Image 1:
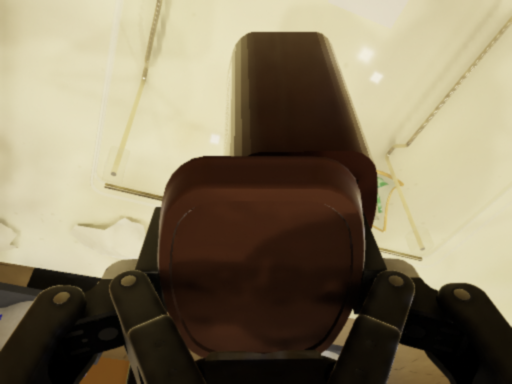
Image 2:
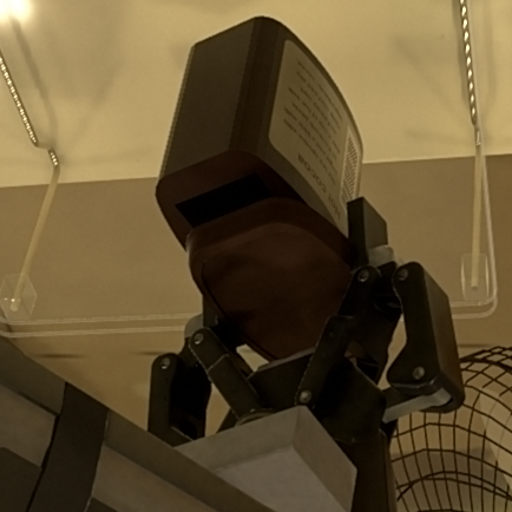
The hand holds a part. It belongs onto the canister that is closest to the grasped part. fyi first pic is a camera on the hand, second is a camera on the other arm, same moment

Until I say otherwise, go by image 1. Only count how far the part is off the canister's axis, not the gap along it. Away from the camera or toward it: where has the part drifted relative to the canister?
Toward it
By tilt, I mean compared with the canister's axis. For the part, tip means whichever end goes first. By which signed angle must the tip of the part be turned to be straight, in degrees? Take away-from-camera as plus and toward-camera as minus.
-6°
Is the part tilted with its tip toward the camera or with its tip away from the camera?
It's tilted 6° with its tip away from the camera.
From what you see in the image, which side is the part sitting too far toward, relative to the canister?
The left
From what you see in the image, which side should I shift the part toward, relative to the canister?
The right
